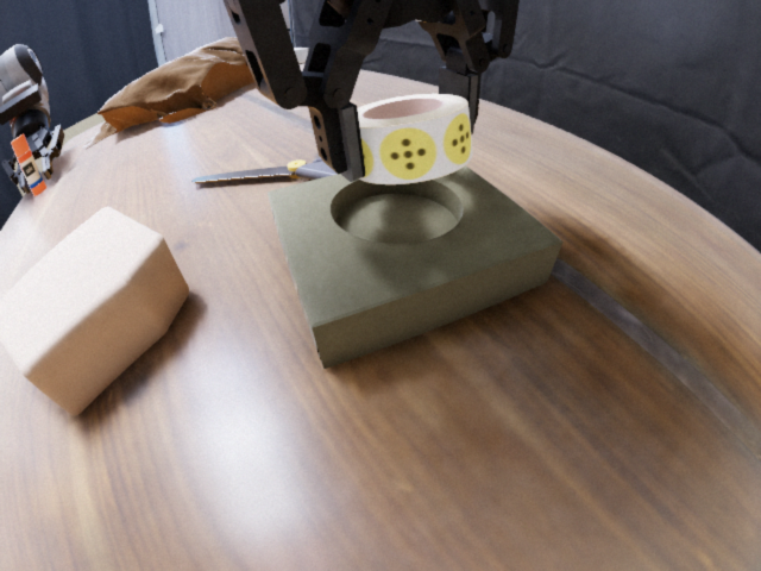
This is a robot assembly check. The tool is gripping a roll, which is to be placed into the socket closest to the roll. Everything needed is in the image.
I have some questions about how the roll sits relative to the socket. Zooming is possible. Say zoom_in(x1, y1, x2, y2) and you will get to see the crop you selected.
zoom_in(230, 30, 500, 300)
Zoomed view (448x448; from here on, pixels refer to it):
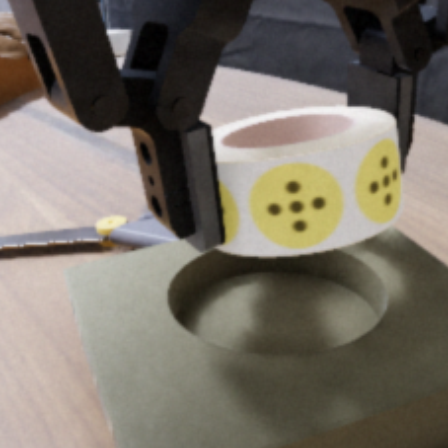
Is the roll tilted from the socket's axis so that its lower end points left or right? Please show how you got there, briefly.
Lower end at x=302, y=212
20 mm back along its center line: x=291, y=152
If it were straight, that would be at x=303, y=152
The difference has a component of 12.0 px left
At about 3.39 px/mm, that's 12.0 / 3.39 = 3.5 mm
Its top leans asin(3.5 / 20) = 10° that way, so its lower end points right
So: Right
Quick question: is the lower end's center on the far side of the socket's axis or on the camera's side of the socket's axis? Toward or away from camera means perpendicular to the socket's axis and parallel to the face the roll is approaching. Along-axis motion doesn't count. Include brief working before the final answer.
Lower end at x=302, y=212, socket at x=277, y=287
Gap along the axis ≈ 18.0 mm
Pushed straight in, it lands at x=300, y=262
Its miss has a component of 25.5 px away from the camera
Scale that way ≈ 1.56 px/mm
Offset = 25.5 / 1.56 = 16.3 mm
So: Far side
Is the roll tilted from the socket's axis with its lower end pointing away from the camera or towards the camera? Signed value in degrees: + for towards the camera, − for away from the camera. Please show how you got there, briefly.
Lower end at x=302, y=212
20 mm back along its center line: x=291, y=152
If it were straight, that would be at x=303, y=152
The difference has a component of 0.9 px away from the camera
At about 0.98 px/mm, that's 0.9 / 0.98 = 0.9 mm
Its top leans asin(0.9 / 20) = 3° that way, so its lower end points towards the camera
So: 3
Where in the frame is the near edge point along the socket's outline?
x=273, y=355
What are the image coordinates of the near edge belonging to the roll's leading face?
x=302, y=255
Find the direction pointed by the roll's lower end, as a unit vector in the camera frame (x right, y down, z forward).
[0.19, 0.73, 0.65]
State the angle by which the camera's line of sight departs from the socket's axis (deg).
59°
